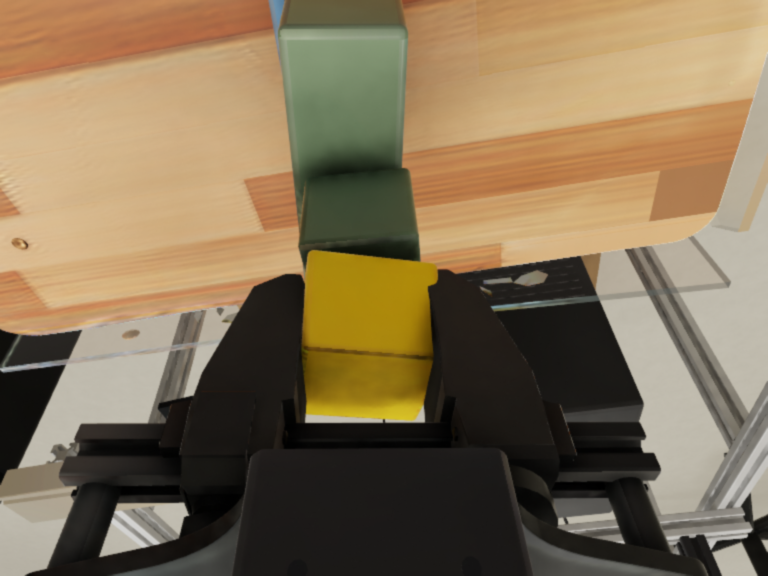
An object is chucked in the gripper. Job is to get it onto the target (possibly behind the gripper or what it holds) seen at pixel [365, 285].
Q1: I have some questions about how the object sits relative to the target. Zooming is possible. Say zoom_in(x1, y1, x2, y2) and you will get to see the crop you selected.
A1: zoom_in(270, 200, 560, 490)
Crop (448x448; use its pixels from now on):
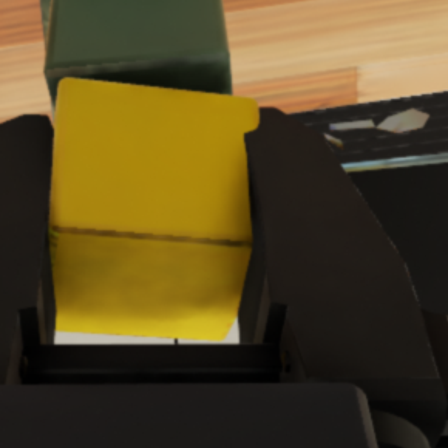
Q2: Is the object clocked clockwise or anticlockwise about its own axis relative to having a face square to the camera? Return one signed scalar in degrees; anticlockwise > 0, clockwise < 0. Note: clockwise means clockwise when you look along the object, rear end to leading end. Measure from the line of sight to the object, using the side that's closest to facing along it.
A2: -10
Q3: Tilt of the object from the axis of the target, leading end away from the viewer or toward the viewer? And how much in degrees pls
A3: 6° toward
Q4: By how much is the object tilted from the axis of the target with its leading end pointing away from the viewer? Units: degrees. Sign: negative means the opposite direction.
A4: -6
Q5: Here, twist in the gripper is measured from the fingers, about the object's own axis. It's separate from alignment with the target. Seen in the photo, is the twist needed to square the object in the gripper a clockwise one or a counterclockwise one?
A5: It's a counterclockwise twist.
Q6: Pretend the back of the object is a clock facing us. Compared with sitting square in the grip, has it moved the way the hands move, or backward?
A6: It has moved the way the hands move, 8°.
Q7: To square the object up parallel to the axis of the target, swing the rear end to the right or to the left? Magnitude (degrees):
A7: 0°
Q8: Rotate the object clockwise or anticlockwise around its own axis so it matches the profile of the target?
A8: Anticlockwise
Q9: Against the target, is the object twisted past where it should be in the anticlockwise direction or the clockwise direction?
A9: clockwise
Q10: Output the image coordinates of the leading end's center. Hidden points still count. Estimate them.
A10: (145, 145)
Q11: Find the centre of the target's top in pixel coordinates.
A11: (147, 132)
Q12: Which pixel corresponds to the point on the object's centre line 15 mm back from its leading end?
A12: (146, 225)
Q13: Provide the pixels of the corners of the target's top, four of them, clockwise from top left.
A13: (40, 70), (230, 52), (239, 185), (76, 200)
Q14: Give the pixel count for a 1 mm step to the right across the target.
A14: 6.2
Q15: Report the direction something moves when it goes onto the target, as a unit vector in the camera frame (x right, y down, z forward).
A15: [-0.03, -0.70, 0.71]
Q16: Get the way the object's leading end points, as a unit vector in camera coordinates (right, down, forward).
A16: [-0.03, -0.78, 0.63]
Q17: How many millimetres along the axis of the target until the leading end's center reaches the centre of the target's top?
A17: 3.0 mm
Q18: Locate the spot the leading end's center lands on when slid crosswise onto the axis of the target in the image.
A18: (147, 145)
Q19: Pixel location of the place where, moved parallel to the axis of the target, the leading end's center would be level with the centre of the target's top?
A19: (145, 132)
